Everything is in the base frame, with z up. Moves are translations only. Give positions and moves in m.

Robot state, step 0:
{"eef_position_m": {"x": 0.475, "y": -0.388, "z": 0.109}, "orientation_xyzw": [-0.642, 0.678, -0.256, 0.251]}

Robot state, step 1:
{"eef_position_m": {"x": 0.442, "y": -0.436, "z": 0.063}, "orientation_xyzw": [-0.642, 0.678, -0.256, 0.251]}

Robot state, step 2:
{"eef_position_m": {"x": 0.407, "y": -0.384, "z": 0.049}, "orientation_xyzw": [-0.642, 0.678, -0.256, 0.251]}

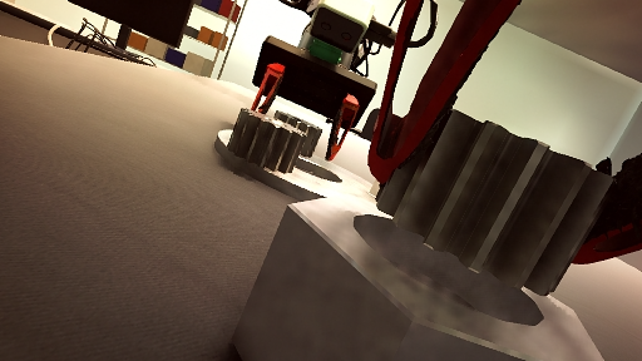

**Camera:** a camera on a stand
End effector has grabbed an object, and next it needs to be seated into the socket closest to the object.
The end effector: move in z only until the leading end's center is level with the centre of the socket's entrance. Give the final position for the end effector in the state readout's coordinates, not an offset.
{"x": 0.407, "y": -0.384, "z": 0.044}
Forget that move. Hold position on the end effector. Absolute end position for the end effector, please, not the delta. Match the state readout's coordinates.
{"x": 0.407, "y": -0.384, "z": 0.049}
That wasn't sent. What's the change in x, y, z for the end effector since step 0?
{"x": -0.068, "y": 0.004, "z": -0.060}
